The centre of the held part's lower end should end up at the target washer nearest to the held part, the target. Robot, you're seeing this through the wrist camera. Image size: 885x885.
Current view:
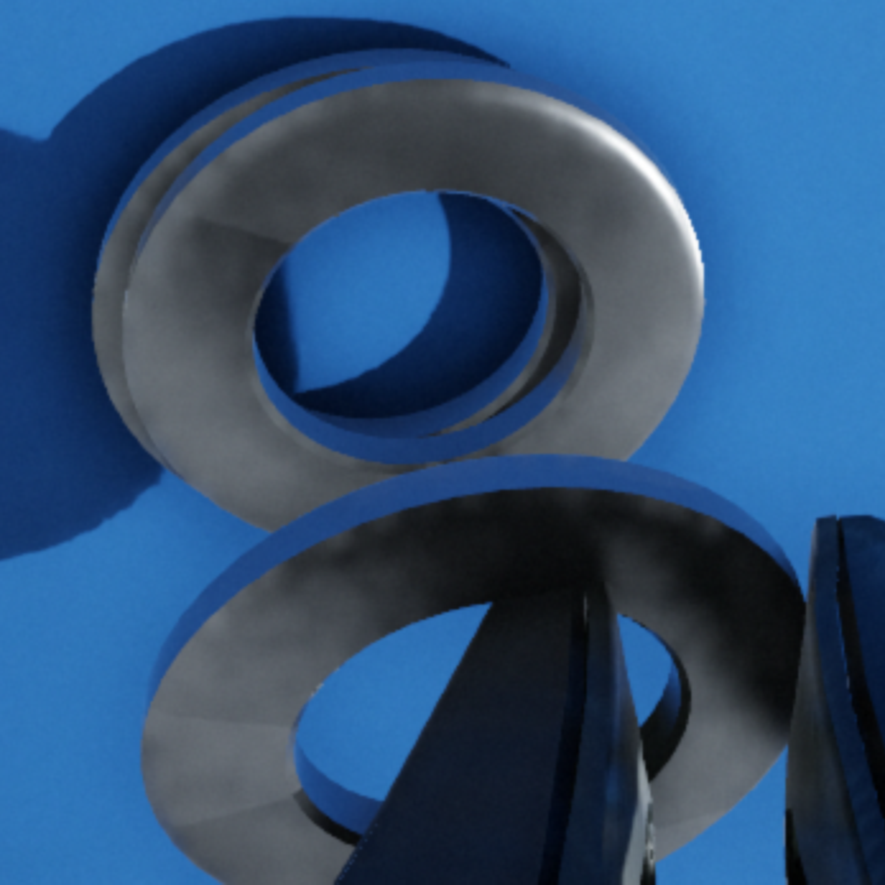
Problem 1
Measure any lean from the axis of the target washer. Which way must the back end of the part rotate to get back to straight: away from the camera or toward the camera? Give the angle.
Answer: Toward the camera, 7°
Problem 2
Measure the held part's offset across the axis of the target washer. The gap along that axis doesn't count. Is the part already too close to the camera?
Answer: No
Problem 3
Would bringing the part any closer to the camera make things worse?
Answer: No
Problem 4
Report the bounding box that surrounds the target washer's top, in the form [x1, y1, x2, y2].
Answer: [124, 87, 705, 563]
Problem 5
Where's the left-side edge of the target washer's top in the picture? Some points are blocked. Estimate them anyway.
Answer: (123, 387)
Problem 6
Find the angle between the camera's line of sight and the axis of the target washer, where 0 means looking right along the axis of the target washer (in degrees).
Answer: 37
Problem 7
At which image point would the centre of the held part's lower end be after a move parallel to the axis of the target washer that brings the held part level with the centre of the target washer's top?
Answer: (447, 424)
